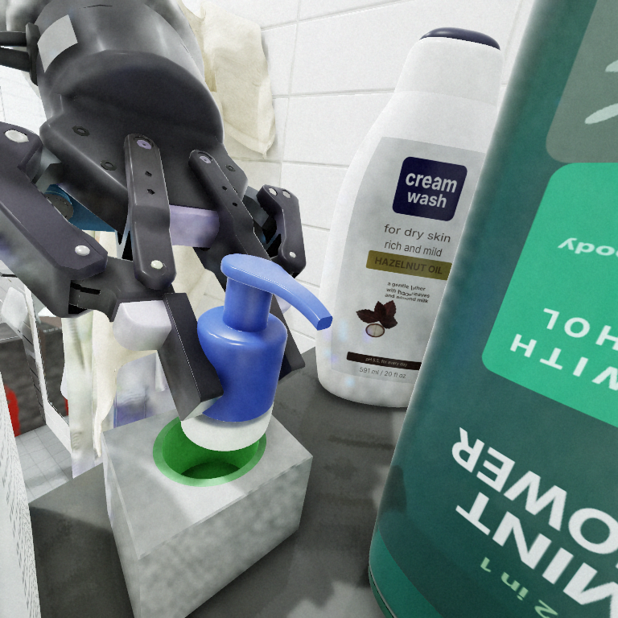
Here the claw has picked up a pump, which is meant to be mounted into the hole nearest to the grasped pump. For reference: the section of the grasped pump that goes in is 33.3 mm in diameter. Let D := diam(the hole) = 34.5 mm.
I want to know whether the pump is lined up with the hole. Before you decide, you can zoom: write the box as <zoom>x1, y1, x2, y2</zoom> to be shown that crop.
<zoom>20, 200, 380, 560</zoom>
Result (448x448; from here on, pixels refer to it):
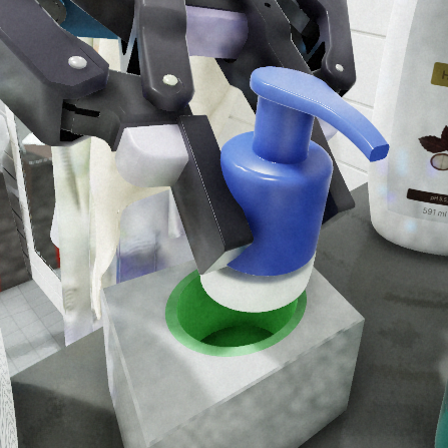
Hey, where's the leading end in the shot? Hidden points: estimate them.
(257, 269)
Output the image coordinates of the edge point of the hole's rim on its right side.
(297, 295)
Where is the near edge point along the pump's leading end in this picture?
(254, 313)
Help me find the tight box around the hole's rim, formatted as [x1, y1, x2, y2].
[176, 261, 297, 347]
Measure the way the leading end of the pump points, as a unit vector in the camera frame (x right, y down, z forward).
[-0.23, 0.90, 0.37]
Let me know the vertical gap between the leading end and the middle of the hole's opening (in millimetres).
6.5 mm
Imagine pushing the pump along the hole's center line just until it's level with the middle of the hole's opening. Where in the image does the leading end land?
(255, 286)
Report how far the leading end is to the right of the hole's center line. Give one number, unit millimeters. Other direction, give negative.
+4.5
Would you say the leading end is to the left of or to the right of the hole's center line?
right
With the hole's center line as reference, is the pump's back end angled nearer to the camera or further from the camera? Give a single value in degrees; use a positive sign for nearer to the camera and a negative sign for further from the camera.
+4
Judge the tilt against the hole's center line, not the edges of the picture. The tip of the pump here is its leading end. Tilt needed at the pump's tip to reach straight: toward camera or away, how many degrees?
Toward, 4°
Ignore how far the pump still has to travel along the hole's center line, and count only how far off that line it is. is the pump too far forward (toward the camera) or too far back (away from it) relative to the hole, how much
too far back, 4.8 mm
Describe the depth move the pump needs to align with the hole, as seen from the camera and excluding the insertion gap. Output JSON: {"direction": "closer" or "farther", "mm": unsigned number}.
{"direction": "closer", "mm": 4.8}
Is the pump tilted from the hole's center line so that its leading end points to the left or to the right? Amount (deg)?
left, 4°
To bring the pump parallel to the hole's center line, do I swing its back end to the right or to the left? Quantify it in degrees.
left, 4°
